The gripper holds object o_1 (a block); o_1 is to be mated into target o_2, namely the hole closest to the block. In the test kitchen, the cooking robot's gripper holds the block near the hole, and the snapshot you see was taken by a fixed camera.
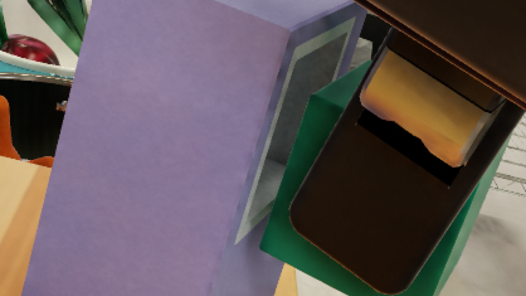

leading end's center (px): (315, 148)
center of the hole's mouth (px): (299, 122)
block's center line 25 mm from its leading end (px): (446, 211)
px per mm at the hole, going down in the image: 5.7
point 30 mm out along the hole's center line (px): (460, 189)
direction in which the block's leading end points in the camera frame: [-0.87, -0.39, 0.29]
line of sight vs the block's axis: 76.5°
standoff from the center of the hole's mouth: 4 mm
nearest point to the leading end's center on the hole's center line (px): (321, 131)
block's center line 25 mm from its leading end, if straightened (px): (449, 205)
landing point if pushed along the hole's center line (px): (293, 139)
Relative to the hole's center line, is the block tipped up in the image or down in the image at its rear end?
down
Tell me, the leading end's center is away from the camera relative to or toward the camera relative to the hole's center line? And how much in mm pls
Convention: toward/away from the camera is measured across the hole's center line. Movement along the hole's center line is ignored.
away, 1 mm
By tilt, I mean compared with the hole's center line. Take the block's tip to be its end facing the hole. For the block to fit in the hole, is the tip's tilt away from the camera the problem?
Yes
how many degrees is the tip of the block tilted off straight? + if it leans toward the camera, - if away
-2.4°
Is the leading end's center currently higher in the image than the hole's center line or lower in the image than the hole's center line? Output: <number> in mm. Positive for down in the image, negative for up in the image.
3
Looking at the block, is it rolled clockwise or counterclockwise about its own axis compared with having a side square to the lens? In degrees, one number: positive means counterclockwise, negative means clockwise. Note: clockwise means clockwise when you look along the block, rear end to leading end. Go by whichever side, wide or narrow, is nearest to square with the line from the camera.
24.3
